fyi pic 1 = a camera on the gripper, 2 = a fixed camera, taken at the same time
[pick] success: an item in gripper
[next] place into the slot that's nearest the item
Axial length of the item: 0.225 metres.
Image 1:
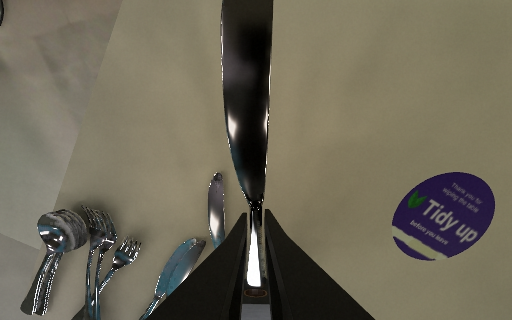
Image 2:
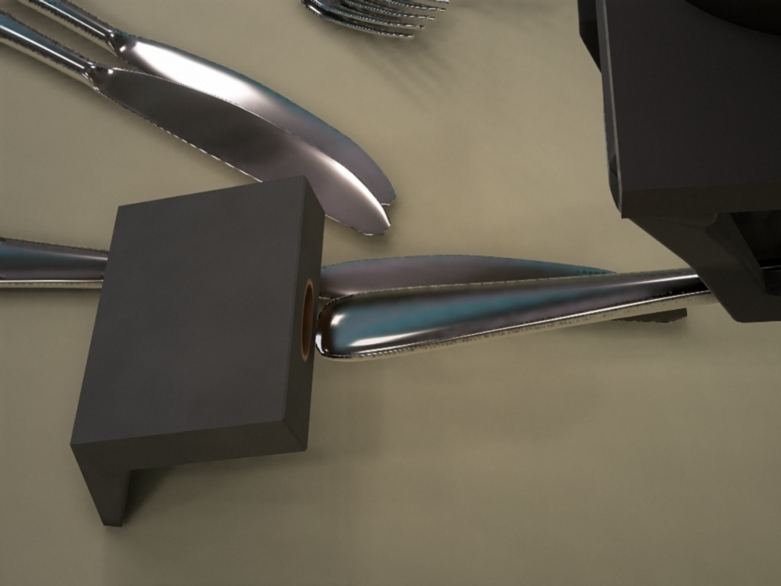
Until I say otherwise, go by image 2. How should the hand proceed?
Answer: Shift the item 3 mm up in the image and 3 mm closer to the camera. Then guide it straight in.
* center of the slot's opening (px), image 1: [255, 292]
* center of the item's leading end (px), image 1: [256, 287]
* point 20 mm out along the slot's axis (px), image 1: [255, 283]
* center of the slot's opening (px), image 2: [307, 319]
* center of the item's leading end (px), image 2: [317, 331]
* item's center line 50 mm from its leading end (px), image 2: [529, 305]
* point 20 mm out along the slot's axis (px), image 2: [390, 307]
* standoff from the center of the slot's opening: 1 mm
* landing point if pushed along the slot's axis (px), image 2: [313, 331]
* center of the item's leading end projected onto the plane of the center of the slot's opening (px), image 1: [256, 287]

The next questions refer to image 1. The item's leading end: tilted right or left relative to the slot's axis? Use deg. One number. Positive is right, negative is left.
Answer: -1
